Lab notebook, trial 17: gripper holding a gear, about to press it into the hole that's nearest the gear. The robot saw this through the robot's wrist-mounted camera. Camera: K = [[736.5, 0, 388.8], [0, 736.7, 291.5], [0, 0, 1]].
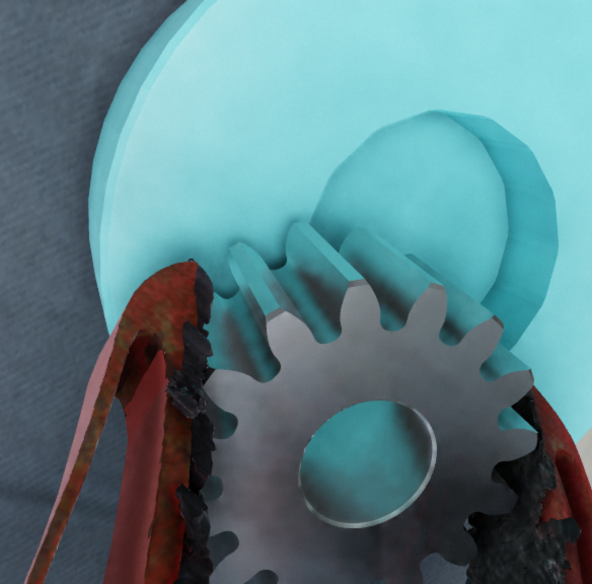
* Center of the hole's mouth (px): (440, 257)
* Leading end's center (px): (312, 369)
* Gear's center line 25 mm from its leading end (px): (368, 463)
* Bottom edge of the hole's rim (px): (437, 389)
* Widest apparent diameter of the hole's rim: 287 px
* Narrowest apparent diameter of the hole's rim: 246 px
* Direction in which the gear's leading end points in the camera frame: [-0.34, -0.32, 0.89]
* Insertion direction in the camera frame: [-0.41, -0.26, 0.88]
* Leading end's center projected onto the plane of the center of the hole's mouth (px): (298, 354)
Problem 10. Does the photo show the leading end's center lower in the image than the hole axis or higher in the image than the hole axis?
Lower
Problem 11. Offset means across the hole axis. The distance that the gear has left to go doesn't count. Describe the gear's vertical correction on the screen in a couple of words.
Move it up
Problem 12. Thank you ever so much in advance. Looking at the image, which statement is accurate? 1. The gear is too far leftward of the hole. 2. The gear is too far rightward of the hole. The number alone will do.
1
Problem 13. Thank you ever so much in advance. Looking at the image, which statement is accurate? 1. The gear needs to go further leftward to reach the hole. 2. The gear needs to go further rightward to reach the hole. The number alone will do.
2
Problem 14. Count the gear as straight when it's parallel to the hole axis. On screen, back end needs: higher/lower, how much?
Higher, 3°
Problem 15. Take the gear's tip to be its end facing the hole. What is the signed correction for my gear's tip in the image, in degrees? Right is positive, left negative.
-4°
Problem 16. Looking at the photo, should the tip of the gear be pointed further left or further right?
It should be pointed further left.
